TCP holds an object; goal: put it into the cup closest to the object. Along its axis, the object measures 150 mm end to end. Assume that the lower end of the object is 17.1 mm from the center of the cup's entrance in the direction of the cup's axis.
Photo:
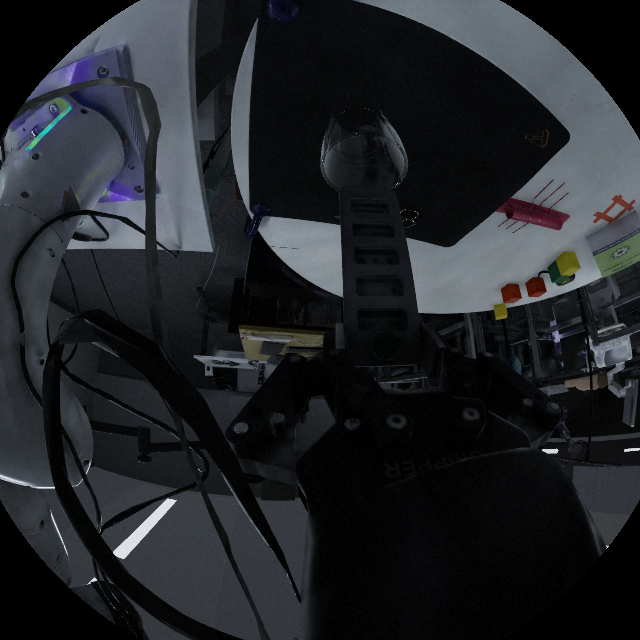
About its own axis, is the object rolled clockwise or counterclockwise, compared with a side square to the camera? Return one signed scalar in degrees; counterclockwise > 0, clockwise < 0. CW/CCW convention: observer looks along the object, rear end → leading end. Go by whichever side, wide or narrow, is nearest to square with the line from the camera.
-14

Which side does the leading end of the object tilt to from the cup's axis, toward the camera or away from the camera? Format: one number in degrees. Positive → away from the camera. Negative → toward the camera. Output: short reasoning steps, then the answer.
Leading end at [366, 188]
50 mm back along its center line: [373, 231]
If it were straight, that would be at [373, 232]
The difference has a component of 0.6 px toward the camera
At about 0.77 px/mm, that's 0.6 / 0.77 = 0.8 mm
Its rear end leans asin(0.8 / 50) = 1° that way, so its leading end points away from the camera
=> 1

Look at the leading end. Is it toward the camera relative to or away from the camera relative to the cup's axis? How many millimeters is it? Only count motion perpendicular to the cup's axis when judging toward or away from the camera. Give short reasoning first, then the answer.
Leading end at [366, 188], cup at [364, 168]
Gap along the axis ≈ 17.1 mm
Pushed straight in, it lands at [364, 175]
Its miss has a component of 7.7 px away from the camera
Scale that way ≈ 0.82 px/mm
Offset = 7.7 / 0.82 = 9.4 mm
=> Away, 9.4 mm

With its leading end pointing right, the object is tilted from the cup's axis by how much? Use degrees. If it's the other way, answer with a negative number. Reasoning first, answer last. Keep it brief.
Leading end at [366, 188]
50 mm back along its center line: [373, 231]
If it were straight, that would be at [373, 232]
The difference has a component of 0.4 px right
At about 1.3 px/mm, that's 0.4 / 1.3 = 0.3 mm
Its rear end leans asin(0.3 / 50) = 0° that way
=> 0

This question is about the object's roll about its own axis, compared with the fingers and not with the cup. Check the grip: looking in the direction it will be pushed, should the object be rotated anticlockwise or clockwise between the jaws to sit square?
It should be rotated anticlockwise between the jaws.

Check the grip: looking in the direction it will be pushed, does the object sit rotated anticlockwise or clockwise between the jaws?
It sits rotated clockwise between the jaws.
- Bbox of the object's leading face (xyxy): [342, 185, 391, 191]
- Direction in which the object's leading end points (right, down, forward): [0.01, -0.95, 0.31]
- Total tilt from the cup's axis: 1 degree
